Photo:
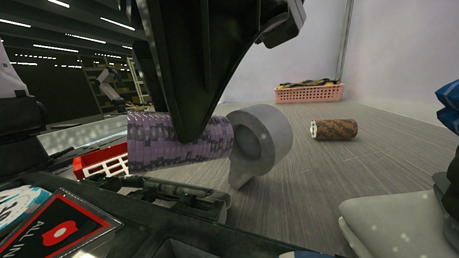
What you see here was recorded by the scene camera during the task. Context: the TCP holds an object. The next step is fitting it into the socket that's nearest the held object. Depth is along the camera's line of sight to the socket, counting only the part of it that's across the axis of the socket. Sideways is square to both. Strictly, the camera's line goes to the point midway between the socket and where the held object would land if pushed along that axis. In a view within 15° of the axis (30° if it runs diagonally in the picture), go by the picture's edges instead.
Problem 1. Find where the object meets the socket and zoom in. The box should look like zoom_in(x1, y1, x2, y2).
zoom_in(90, 10, 320, 240)
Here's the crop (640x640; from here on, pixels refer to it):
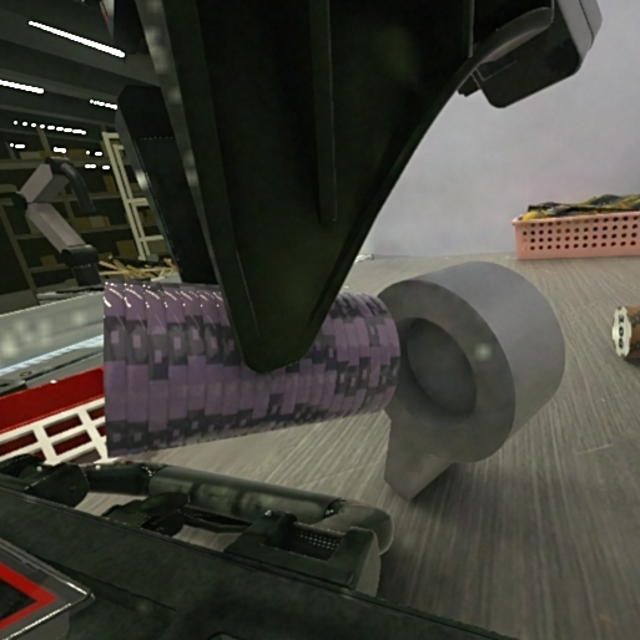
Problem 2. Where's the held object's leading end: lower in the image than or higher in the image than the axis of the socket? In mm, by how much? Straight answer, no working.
Higher, 15.9 mm
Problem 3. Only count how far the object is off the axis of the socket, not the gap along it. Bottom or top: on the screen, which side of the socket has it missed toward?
top
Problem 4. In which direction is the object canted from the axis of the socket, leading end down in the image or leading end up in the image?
Down
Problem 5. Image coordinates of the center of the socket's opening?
(424, 375)
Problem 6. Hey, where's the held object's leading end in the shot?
(363, 353)
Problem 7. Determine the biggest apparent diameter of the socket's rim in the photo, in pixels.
122 px
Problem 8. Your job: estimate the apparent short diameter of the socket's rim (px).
81 px
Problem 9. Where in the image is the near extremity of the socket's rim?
(467, 357)
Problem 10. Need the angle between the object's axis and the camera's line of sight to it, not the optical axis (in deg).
58.1 degrees
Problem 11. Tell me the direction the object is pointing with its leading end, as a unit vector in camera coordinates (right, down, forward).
[0.81, -0.01, 0.58]
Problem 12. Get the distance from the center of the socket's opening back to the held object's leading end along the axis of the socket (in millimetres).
20.4 mm
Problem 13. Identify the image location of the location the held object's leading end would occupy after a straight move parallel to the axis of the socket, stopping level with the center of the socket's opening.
(406, 334)
